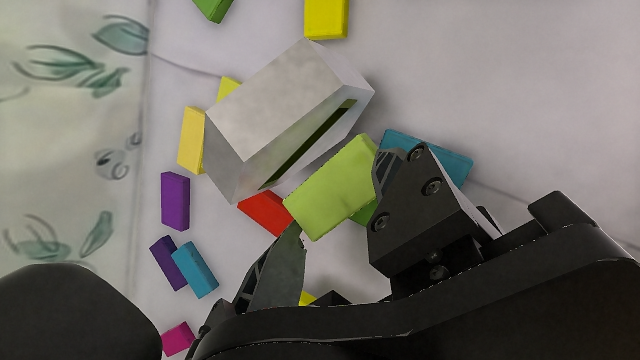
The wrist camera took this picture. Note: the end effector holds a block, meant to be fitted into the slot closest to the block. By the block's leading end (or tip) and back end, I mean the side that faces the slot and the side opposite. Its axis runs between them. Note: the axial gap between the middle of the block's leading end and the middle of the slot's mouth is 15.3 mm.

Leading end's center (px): (320, 168)
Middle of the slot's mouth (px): (304, 148)
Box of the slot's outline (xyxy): [263, 107, 349, 184]
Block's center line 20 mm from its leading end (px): (343, 197)
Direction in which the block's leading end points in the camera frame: [-0.62, -0.78, 0.08]
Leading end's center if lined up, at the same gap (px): (321, 168)
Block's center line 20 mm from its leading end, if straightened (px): (343, 196)
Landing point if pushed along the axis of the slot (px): (303, 147)

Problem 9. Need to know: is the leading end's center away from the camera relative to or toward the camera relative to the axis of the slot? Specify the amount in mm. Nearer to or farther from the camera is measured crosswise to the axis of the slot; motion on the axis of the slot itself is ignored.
Unclear from this view: somewhere between 9.0 mm toward and 2.0 mm away. I'd look again from closer, or from another side.

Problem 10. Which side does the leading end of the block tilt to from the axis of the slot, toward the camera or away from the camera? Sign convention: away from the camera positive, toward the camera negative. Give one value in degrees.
-2

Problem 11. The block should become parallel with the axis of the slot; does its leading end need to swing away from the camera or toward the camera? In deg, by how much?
Away, 2°
